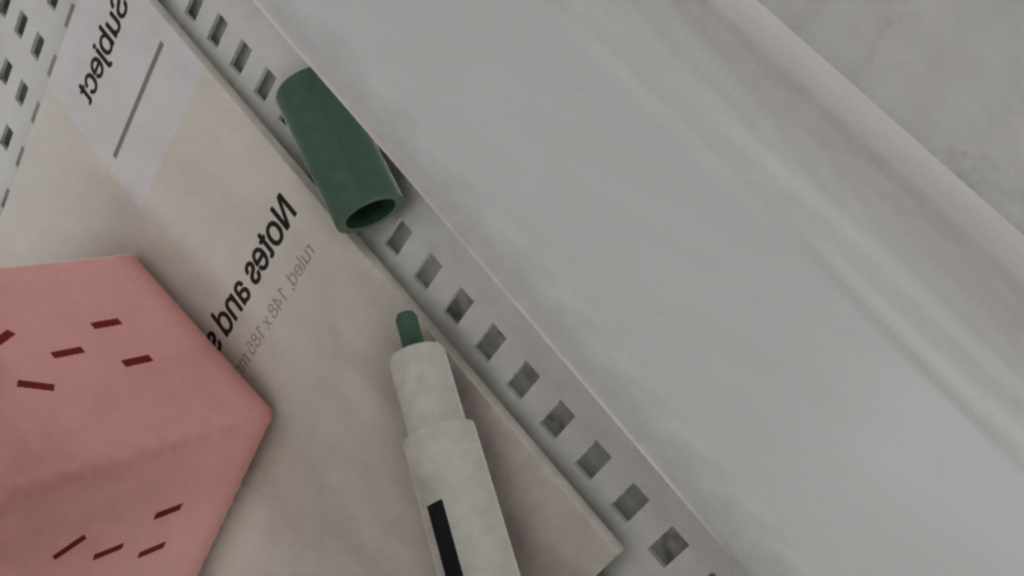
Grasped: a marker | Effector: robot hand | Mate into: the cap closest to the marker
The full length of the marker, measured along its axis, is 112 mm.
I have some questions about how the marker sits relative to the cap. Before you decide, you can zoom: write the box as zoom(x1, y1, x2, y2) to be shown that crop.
zoom(200, 50, 560, 410)
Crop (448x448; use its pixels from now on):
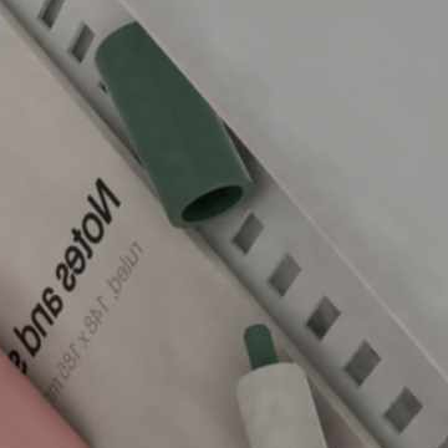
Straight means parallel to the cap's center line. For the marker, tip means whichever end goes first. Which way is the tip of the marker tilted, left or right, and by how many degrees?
Right, 9 degrees
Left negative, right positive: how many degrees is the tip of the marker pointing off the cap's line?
9°
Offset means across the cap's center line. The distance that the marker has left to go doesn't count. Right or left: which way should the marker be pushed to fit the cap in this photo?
It should be pushed to the right.
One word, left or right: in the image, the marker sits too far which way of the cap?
left
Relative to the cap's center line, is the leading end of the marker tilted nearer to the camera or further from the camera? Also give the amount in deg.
11° further
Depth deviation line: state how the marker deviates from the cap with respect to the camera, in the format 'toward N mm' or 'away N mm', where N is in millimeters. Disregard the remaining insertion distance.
toward 5.7 mm
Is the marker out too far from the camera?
No
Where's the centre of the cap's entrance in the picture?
[212, 204]
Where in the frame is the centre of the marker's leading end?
[254, 326]
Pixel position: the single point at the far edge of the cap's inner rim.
[217, 215]
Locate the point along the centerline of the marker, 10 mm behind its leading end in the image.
[272, 389]
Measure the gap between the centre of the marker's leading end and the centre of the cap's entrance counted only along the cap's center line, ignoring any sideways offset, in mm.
21.5
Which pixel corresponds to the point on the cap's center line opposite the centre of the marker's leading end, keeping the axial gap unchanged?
[273, 327]
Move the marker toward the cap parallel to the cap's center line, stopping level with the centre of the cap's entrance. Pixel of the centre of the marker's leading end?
[191, 198]
